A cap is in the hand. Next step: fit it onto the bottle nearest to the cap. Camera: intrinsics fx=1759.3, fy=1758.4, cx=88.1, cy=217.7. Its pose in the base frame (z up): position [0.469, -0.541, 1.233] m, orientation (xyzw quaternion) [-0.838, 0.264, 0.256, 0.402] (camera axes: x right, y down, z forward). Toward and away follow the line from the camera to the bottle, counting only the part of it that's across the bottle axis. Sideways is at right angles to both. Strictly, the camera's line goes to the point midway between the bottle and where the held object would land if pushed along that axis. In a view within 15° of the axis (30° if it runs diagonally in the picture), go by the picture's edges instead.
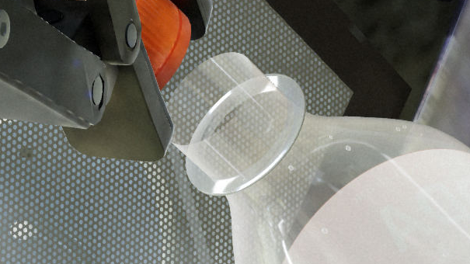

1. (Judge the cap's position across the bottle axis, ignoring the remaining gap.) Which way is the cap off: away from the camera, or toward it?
toward
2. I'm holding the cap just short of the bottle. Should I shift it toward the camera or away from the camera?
I should shift it away from the camera.
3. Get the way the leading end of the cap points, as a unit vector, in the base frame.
[0.02, -0.04, -1.00]
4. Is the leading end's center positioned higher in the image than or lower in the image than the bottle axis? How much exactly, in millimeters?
lower, 5.1 mm
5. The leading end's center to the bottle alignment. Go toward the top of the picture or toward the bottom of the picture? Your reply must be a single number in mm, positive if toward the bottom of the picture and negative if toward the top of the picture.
-5.1
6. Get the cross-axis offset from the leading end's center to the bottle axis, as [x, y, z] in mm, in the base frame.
[4.4, 4.9, 0.0]
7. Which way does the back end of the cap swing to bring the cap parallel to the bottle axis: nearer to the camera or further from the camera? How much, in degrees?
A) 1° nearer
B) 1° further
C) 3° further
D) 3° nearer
D
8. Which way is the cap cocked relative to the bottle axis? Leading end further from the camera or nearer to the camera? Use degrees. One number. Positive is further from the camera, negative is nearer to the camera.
-3
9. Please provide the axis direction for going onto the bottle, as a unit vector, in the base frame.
[0.00, 0.00, -1.00]
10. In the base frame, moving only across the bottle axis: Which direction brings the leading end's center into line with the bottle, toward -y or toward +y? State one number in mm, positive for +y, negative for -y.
4.9
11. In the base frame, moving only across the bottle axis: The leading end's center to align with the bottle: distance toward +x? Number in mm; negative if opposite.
4.4
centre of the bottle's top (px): [242, 131]
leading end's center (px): [137, 65]
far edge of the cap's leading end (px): [115, 43]
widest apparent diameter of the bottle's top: 145 px
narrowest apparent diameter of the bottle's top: 82 px
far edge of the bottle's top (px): [212, 104]
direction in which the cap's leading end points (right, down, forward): [0.66, 0.55, 0.51]
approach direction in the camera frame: [0.64, 0.54, 0.55]
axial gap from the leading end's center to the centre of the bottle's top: 34.6 mm
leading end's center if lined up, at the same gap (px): [146, 40]
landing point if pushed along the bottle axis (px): [234, 155]
